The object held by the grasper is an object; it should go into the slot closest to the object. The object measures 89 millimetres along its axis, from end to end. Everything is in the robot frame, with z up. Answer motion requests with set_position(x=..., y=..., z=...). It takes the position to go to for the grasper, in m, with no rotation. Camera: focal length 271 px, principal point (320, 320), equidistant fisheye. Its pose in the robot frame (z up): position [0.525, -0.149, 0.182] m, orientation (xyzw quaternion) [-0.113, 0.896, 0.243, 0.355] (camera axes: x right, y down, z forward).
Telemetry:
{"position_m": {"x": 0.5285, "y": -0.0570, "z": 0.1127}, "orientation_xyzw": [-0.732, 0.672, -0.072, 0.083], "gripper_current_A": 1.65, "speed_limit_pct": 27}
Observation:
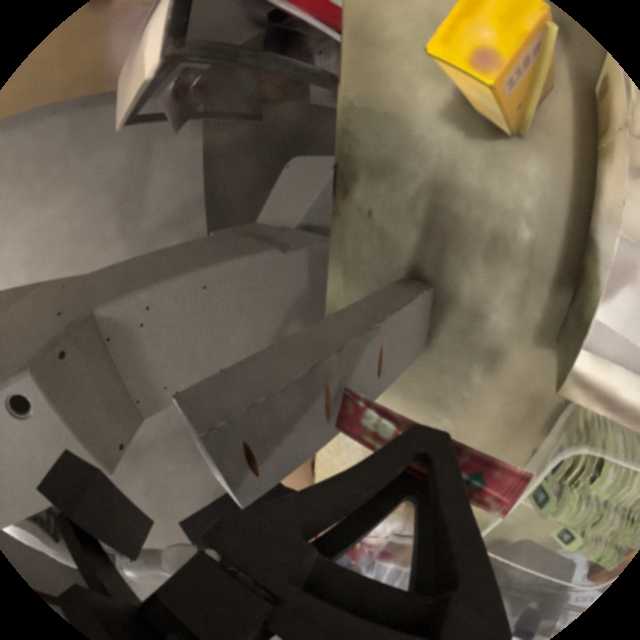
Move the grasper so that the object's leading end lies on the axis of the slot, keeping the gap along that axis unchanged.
set_position(x=0.5284, y=-0.0561, z=0.1139)
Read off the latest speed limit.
27%
